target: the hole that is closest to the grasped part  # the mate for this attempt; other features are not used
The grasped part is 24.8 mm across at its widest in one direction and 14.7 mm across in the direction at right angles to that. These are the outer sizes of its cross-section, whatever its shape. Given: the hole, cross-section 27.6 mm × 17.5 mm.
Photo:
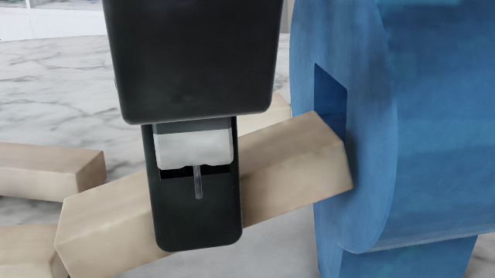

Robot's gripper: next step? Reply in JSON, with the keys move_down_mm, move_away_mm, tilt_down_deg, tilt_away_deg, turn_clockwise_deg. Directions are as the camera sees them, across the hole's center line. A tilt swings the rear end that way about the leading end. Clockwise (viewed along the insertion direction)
{"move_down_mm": -12.2, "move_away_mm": 8.2, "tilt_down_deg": -13, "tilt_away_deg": -7, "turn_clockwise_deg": 2}

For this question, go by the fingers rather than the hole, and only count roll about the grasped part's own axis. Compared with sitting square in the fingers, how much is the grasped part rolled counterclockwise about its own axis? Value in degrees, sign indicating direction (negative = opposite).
2

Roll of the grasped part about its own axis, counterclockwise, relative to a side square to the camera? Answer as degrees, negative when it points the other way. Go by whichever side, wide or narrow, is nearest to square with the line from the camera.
-28
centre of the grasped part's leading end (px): [333, 146]
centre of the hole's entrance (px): [328, 103]
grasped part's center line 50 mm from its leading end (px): [160, 209]
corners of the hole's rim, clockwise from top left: [314, 61], [347, 89], [345, 150], [313, 115]
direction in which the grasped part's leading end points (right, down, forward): [0.94, -0.33, 0.06]
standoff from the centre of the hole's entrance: 2.7 mm
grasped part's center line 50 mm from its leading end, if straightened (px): [150, 169]
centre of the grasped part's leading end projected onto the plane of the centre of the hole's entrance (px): [343, 145]
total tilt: 15°
